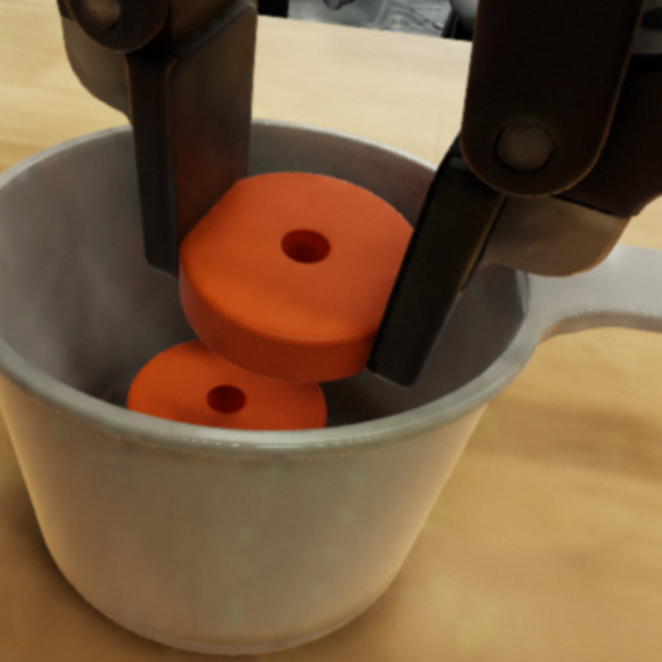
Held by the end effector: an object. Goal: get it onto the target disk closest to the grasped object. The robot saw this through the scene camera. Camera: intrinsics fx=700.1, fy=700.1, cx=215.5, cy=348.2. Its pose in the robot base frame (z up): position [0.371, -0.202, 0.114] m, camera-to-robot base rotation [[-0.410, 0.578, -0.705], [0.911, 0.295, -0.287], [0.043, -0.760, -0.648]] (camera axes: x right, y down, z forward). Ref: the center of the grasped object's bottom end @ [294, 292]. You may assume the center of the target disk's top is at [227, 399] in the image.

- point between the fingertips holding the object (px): [296, 290]
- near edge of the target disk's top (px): [215, 477]
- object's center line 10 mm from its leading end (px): [302, 246]
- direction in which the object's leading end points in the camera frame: [-0.03, 0.62, 0.78]
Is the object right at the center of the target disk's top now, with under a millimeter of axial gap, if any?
no
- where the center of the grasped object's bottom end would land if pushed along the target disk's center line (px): [278, 402]
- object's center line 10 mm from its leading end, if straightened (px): [302, 238]
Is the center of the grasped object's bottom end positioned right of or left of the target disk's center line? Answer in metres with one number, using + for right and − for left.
+0.0095
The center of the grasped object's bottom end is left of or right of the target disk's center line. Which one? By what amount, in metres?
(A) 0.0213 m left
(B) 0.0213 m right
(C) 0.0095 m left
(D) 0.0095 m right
D
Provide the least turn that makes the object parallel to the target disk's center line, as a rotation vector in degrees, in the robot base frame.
[4, -10, 0]
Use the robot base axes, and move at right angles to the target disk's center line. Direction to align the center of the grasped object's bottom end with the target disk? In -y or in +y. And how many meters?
0.0089 m -y
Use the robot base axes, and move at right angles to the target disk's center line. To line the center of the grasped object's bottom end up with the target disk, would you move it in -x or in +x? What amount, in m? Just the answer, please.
0.0034 m +x
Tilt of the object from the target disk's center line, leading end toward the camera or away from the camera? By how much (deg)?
11° away
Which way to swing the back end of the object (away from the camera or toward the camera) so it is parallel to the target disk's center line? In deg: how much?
11° away
